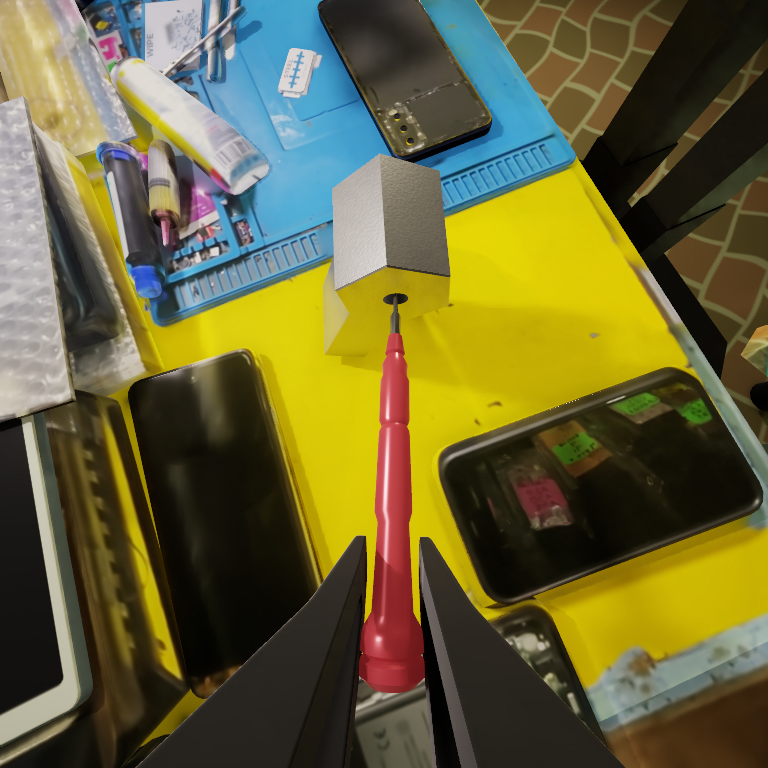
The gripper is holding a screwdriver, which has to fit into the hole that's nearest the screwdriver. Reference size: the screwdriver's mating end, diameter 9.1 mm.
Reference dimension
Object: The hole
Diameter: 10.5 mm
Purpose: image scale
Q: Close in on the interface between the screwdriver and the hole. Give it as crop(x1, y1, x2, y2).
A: crop(360, 220, 490, 350)
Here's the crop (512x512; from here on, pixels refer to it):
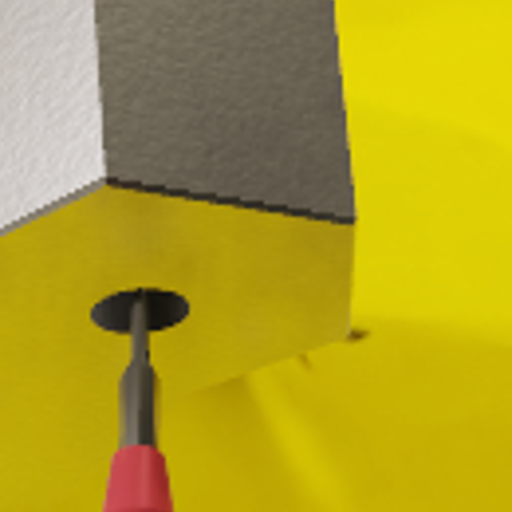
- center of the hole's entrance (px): (140, 312)
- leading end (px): (140, 285)
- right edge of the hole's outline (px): (190, 308)
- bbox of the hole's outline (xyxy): [89, 288, 190, 334]
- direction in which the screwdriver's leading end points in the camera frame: [0.02, -0.91, 0.41]
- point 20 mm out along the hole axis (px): (152, 493)
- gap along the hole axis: 1.5 mm
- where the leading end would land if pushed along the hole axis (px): (139, 271)

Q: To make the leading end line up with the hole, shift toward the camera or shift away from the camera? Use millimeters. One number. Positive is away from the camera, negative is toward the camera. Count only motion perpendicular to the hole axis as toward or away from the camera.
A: 9.0

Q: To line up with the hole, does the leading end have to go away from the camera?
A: yes

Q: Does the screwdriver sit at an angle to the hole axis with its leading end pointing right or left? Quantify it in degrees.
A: right, 4°

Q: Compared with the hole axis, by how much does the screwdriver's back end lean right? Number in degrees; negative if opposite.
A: -4

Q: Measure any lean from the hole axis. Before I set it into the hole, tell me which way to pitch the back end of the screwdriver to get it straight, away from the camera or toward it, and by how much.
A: Away from the camera by 12°

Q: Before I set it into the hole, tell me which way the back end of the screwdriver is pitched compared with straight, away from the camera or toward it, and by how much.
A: Toward the camera by 12°
